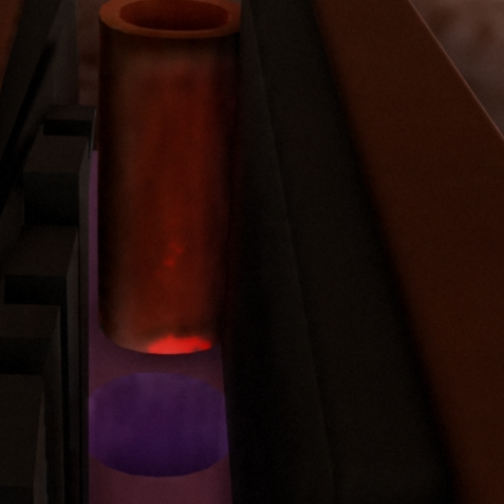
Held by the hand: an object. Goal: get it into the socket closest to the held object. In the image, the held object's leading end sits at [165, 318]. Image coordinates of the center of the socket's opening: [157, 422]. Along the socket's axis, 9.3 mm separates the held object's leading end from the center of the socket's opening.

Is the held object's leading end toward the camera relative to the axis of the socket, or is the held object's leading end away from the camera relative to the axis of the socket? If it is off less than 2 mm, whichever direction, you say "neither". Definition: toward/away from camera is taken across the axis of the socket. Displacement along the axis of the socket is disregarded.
neither

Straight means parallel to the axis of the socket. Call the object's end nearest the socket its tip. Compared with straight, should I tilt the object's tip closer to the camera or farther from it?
Farther from the camera.

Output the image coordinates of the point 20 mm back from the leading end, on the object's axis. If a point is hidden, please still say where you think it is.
[174, 24]

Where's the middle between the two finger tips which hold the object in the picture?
[160, 159]

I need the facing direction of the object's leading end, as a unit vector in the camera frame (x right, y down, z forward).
[-0.03, 0.93, 0.37]

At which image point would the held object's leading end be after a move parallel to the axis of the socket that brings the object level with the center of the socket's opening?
[162, 423]
